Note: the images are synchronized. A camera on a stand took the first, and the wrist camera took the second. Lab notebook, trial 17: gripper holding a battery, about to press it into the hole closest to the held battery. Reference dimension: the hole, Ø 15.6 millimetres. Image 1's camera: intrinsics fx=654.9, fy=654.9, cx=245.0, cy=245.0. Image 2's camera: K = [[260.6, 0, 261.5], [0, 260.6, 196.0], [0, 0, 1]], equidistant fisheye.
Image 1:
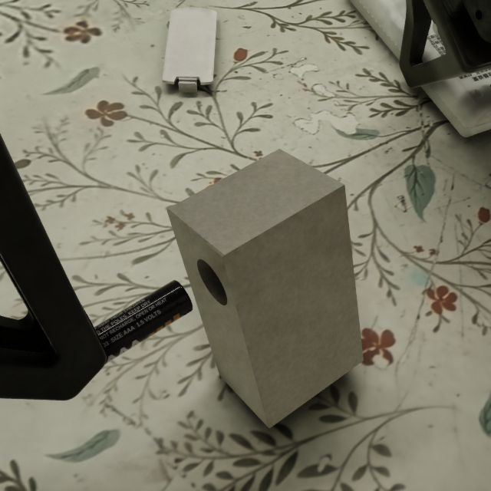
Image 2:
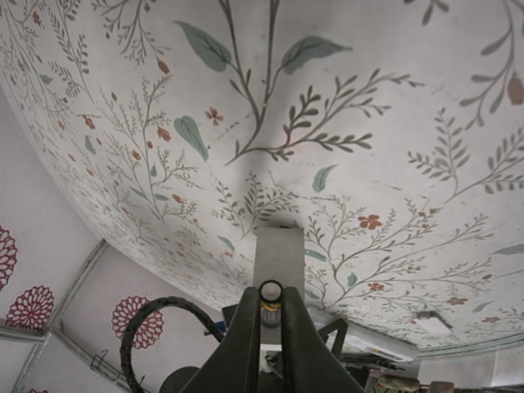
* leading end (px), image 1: [184, 294]
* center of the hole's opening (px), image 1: [211, 282]
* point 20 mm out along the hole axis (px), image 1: [153, 317]
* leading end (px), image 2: [271, 315]
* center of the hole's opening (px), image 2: [271, 315]
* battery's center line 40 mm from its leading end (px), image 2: [271, 293]
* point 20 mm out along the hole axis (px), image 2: [271, 307]
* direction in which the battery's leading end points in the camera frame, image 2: [0.03, 0.62, 0.78]
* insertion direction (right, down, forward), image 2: [0.03, 0.61, 0.79]
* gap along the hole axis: 9.1 mm
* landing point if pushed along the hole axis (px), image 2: [271, 318]
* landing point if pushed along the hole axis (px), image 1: [210, 278]
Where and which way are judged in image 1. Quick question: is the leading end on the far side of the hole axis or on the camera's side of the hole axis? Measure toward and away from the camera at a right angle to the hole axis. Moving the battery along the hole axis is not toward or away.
camera's side
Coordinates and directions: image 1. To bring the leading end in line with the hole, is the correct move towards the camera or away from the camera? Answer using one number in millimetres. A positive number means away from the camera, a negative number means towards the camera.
1.1
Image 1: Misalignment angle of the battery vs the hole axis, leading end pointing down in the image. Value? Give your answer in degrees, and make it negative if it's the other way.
0
